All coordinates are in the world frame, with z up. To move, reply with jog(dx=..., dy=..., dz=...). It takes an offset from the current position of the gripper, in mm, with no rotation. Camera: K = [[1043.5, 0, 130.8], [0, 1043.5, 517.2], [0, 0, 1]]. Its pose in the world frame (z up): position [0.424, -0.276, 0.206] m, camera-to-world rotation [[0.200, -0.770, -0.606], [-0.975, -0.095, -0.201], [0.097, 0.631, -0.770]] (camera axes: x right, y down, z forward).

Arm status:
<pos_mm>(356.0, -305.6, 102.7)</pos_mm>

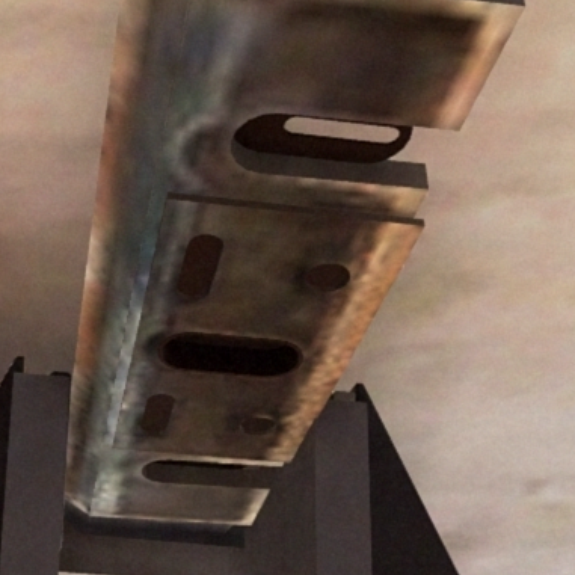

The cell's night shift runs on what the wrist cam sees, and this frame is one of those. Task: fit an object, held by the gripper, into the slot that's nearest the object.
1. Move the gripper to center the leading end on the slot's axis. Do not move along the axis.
jog(dx=0.2, dy=-0.4, dz=-0.3)
